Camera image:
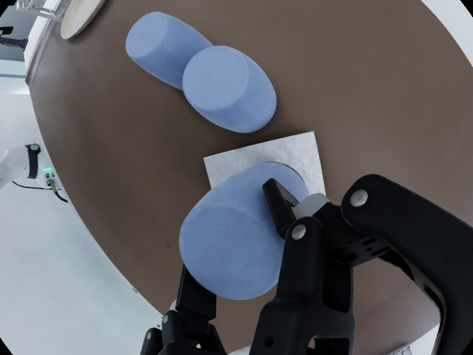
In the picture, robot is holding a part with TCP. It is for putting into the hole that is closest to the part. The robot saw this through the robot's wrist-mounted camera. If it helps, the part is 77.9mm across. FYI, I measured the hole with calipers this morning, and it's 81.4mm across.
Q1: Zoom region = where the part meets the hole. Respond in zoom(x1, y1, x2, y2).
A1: zoom(170, 120, 390, 340)
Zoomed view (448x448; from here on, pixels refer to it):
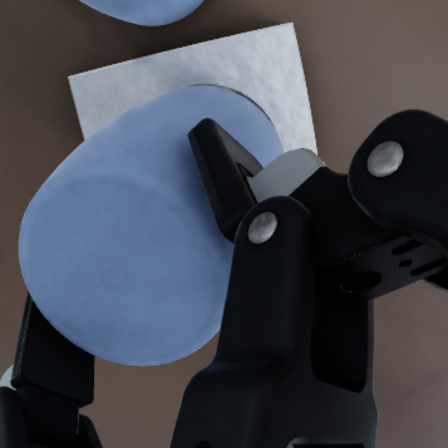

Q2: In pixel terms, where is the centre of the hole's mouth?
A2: [205, 160]

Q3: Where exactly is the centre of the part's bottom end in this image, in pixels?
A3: [201, 170]

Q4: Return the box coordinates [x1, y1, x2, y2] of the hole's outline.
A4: [131, 83, 280, 228]

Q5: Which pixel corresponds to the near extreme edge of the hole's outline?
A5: [227, 86]

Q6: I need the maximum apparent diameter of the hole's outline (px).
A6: 150 px

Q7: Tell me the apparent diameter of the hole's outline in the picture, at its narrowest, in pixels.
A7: 144 px

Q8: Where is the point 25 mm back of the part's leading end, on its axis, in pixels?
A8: [189, 184]

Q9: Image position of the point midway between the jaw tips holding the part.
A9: [134, 218]

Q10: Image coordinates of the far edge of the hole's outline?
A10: [184, 224]

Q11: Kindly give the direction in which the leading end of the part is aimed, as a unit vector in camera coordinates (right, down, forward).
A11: [0.34, -0.11, 0.93]

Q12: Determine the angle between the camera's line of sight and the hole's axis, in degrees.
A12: 17.6 degrees

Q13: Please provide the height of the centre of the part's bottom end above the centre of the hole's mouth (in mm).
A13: 28.3 mm

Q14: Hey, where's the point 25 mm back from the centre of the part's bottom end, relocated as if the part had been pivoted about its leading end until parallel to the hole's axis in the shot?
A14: [195, 189]

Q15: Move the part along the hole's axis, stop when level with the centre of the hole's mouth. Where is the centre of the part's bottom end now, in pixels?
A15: [206, 153]

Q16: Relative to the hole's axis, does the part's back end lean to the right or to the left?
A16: left

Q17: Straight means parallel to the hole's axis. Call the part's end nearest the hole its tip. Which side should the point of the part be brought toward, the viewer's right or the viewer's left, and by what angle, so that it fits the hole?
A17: The viewer's left, 6.1°

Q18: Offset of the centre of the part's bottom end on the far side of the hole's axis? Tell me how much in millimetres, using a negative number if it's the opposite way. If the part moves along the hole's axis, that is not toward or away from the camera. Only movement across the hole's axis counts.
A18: -3.8

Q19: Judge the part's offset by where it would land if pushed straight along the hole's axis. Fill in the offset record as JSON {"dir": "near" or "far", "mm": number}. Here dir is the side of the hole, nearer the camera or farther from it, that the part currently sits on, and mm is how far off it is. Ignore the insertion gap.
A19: {"dir": "near", "mm": 3.8}

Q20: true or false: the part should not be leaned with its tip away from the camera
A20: true

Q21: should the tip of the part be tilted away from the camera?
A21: no
